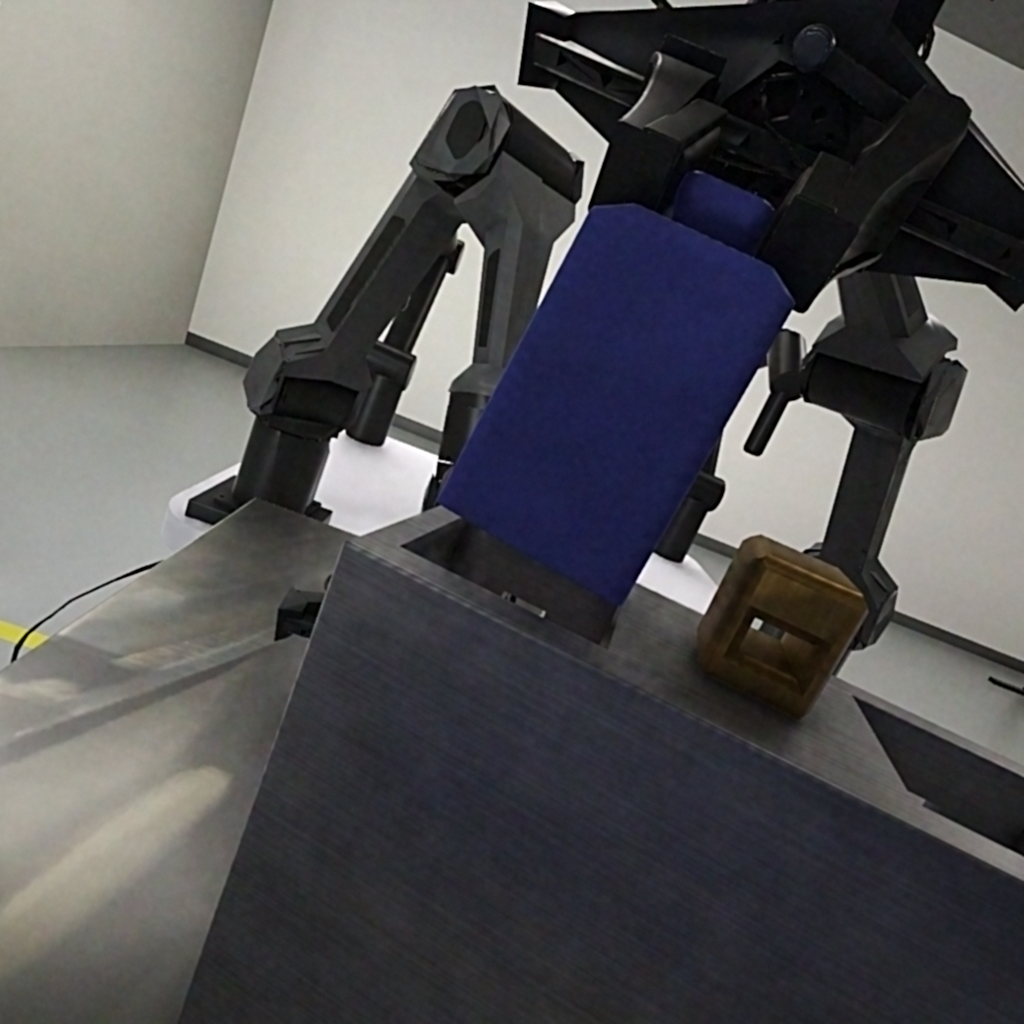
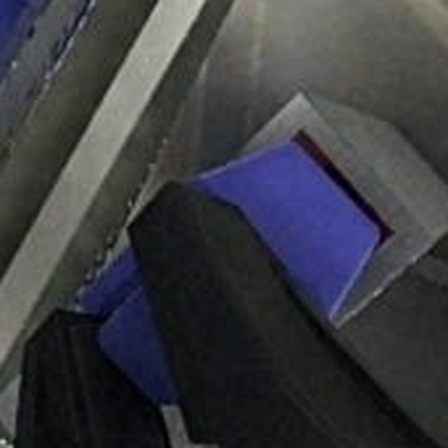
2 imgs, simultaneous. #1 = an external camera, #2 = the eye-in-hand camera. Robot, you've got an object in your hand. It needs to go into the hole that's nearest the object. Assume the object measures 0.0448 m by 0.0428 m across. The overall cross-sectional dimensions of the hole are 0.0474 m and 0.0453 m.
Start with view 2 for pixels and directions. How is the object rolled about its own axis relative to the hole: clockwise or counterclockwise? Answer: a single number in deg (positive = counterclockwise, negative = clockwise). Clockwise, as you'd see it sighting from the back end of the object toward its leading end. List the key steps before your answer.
Across its leading end, its midline runs from (242, 184) to (336, 280)
Matched to the hole, that would run from (243, 183) to (335, 280)
So it's rolled about 1° counterclockwise
Answer: 1

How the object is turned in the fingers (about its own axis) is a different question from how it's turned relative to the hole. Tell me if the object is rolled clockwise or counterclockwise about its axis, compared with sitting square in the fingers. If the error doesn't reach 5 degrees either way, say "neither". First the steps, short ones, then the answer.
Across its leading end, its midline runs from (242, 184) to (336, 280)
Square in the fingers, that would run from (242, 184) to (336, 279)
So it's rolled about 1° clockwise
Answer: neither

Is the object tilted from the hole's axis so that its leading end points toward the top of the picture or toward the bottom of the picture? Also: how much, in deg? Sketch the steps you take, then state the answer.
Leading end at (289, 232)
50 mm back along its center line: (230, 283)
If it were straight, that would be at (219, 250)
The difference has a component of 34.7 px toward the bottom of the picture
At about 4.07 px/mm, that's 34.7 / 4.07 = 8.5 mm
Its back end leans asin(8.5 / 50) = 10° that way, so its leading end points toward the top of the picture
Answer: 10 degrees up
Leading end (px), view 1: (539, 546)
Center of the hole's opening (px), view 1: (527, 569)
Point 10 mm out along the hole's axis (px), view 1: (543, 532)
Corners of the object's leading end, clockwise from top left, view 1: (430, 500), (479, 500), (624, 582), (621, 610)
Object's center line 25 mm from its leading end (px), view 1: (590, 452)
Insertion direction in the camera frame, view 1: [-0.37, 0.90, 0.24]
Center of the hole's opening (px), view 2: (296, 228)
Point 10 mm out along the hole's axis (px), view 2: (285, 231)
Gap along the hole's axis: 6.4 mm
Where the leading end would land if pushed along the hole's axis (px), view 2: (296, 230)
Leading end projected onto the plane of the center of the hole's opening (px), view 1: (528, 570)

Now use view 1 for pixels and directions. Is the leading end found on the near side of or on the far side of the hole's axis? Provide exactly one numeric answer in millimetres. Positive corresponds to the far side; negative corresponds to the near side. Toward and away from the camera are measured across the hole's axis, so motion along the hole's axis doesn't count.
0.3

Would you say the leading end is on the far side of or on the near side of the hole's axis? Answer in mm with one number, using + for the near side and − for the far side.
-0.3
